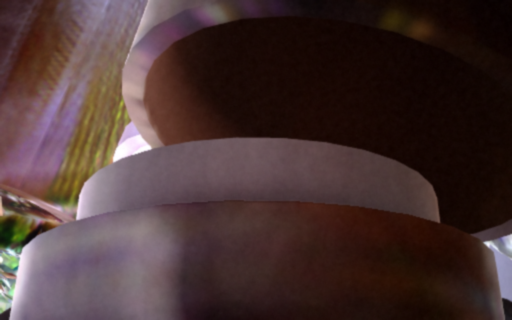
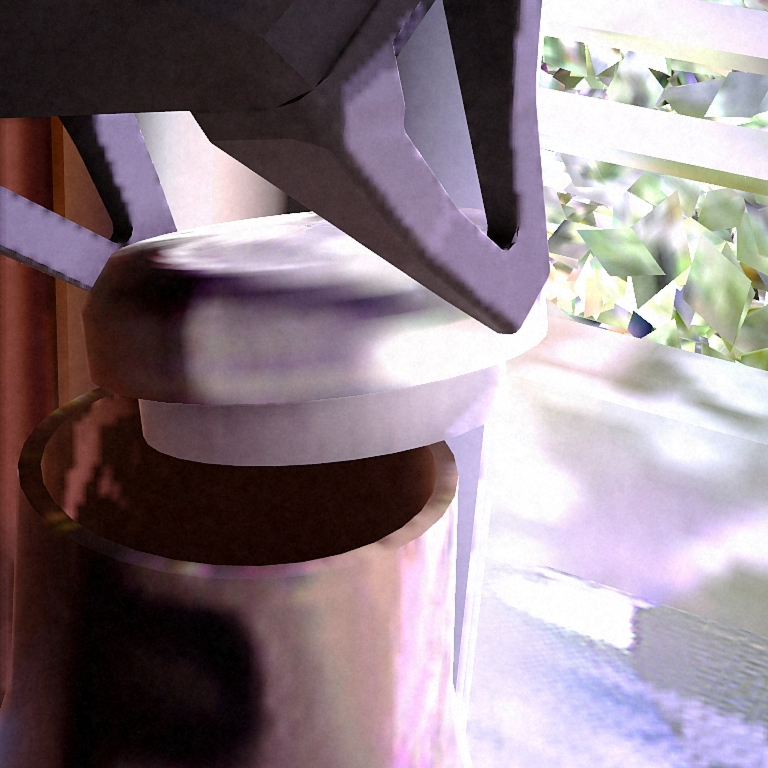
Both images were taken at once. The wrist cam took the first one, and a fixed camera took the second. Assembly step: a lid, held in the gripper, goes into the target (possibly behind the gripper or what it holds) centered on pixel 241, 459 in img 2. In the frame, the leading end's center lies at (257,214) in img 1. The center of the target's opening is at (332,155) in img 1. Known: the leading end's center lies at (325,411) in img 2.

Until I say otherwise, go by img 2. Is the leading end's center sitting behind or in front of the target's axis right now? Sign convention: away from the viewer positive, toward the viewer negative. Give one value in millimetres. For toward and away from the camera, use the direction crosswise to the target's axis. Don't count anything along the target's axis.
+0.1

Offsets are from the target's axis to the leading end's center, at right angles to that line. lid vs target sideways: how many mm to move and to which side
15.0 mm, left

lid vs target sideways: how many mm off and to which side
15.0 mm, right

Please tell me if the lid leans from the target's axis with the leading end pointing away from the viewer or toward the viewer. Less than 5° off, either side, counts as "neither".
Toward

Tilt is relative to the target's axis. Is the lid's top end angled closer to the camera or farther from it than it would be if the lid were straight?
It's angled farther from the camera.

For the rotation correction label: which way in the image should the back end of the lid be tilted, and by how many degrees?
Right, 9°

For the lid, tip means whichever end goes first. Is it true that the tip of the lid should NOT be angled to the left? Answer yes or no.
no
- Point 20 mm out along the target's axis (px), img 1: (307,257)
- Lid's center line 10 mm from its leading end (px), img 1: (257,266)
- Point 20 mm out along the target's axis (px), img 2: (244,361)
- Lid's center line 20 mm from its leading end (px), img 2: (314,303)
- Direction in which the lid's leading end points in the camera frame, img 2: [0.09, 0.97, 0.24]
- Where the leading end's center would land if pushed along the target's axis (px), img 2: (322,462)
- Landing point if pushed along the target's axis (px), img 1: (271,167)

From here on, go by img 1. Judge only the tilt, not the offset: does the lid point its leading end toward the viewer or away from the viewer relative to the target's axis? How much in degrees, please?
3° toward

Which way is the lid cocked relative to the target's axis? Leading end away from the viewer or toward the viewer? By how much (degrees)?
3° toward
